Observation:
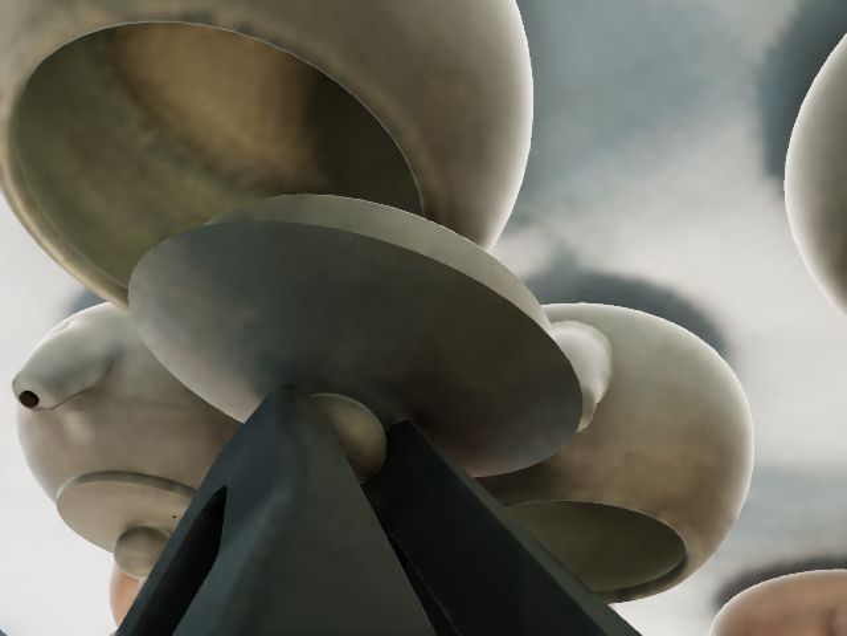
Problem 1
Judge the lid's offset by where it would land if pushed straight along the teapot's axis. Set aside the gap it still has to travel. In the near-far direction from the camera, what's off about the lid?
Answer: It's too far from the camera.
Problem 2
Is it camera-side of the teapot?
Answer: No.
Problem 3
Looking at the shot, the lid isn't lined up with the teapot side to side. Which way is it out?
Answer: Right
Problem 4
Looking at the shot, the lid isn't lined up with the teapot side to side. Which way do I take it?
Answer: Left
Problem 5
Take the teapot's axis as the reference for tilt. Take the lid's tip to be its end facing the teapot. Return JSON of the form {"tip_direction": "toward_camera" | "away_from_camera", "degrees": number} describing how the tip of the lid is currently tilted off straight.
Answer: {"tip_direction": "toward_camera", "degrees": 9.3}
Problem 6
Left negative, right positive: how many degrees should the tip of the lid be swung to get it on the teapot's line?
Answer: -3.3°
